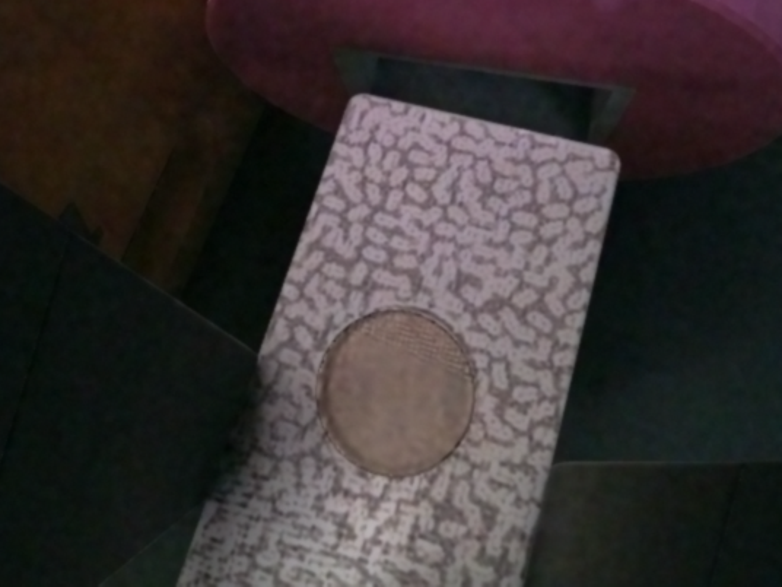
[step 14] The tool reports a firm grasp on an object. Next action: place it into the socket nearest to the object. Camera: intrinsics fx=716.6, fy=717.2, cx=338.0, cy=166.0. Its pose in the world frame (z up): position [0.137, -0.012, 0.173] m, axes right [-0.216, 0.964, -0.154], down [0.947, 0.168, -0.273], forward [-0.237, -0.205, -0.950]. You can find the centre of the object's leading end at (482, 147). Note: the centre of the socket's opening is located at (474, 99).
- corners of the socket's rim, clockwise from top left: (348, 53), (615, 90), (586, 140), (366, 105)
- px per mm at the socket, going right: 6.6

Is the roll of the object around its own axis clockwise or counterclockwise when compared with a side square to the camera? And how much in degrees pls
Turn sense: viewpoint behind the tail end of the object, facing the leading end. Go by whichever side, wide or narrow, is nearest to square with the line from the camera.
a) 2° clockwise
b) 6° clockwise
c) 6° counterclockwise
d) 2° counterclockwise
c

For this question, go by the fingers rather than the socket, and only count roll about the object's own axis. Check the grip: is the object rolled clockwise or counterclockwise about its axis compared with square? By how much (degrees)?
1° counterclockwise

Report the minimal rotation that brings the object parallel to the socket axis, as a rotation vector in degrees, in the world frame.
[0, 4, 6]
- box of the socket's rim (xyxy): [348, 53, 615, 140]
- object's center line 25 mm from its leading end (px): (432, 313)

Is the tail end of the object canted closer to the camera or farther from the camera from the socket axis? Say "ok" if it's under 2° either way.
closer

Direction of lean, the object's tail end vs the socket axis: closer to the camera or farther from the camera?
closer

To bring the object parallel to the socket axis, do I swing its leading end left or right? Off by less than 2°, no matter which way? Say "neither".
left

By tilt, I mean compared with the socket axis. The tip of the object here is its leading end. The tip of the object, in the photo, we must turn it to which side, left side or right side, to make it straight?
left
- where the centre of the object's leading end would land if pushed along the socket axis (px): (492, 90)

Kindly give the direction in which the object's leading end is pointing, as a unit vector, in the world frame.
[-0.99, 0.10, -0.07]
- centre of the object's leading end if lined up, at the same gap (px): (464, 154)

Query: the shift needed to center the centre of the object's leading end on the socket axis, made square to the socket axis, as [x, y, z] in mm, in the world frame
[0.0, -2.5, -4.6]

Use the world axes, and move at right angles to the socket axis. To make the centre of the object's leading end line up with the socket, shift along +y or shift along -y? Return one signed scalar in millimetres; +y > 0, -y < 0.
-2.5

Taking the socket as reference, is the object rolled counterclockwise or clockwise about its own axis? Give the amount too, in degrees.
3° counterclockwise

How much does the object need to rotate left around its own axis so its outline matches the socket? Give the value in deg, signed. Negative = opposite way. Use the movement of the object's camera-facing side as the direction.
-3

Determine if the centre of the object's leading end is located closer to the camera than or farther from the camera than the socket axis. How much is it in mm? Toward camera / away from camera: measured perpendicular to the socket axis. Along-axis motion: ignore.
4.7 mm closer

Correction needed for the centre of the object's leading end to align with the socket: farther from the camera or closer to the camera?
farther
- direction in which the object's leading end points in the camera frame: [0.32, -0.90, 0.28]

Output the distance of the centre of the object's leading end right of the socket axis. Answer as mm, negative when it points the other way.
+2.4
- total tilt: 7°
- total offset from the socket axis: 5.2 mm
